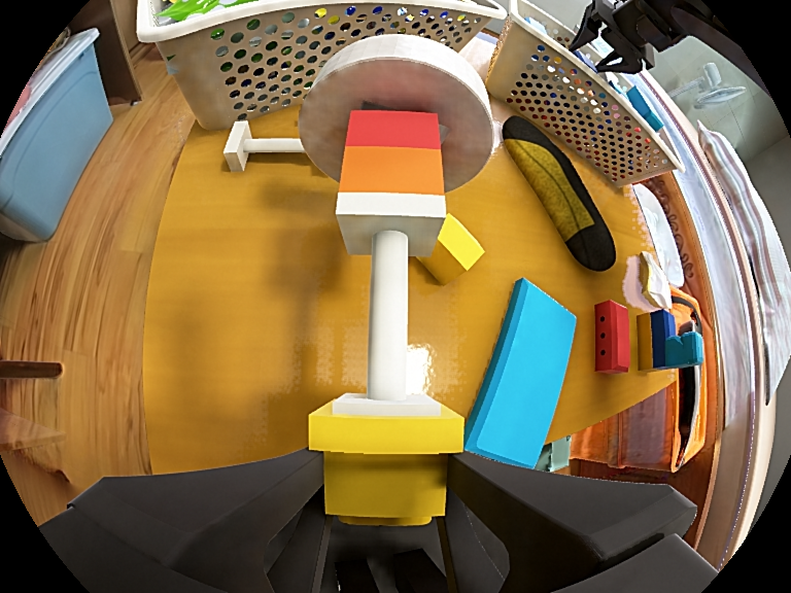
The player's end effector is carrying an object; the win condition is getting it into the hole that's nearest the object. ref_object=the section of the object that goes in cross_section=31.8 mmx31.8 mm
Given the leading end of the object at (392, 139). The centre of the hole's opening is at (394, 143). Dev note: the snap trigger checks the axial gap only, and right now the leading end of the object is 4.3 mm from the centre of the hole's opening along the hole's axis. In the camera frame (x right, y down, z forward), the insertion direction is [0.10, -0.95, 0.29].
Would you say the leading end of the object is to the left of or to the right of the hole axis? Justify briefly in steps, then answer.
Leading end at (392, 139), hole at (394, 143)
Gap along the axis ≈ 4.3 mm
Pushed straight in, it lands at (394, 132)
Its miss has a component of 1.7 px left
Scale that way ≈ 2.34 px/mm
Offset = 1.7 / 2.34 = 0.7 mm
Answer: Left
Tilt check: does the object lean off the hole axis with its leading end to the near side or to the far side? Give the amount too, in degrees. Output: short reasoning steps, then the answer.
Leading end at (392, 139)
50 mm back along its center line: (389, 249)
If it were straight, that would be at (377, 244)
The difference has a component of 3.4 px to the far side
At about 1.35 px/mm, that's 3.4 / 1.35 = 2.5 mm
Its back end leans asin(2.5 / 50) = 3° that way, so its leading end points to the near side
Answer: Near side, 3°
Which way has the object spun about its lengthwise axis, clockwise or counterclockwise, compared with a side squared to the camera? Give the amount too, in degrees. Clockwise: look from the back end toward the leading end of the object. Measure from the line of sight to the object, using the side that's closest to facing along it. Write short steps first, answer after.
Across its leading end, its midline runs from (354, 138) to (431, 141)
Square to the camera, that would run from (354, 139) to (431, 141)
So it's rolled about 0°
Answer: 0°
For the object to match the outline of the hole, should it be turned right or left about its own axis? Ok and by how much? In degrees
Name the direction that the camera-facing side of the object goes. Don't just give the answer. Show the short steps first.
Across its leading end, its midline runs from (354, 138) to (431, 141)
Matched to the hole, that would run from (355, 131) to (428, 148)
So it's rolled about 16° left
Answer: Right, 16°
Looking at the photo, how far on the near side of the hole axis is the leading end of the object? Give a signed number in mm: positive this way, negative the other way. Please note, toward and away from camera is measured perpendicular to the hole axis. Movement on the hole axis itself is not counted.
6.5
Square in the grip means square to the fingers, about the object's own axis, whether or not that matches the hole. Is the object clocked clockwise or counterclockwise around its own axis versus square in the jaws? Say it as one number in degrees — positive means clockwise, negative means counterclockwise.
0
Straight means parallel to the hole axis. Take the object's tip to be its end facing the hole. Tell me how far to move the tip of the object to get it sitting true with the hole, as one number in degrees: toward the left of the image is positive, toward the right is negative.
-5°
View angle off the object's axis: 46°
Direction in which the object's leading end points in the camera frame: [0.02, -0.97, 0.24]
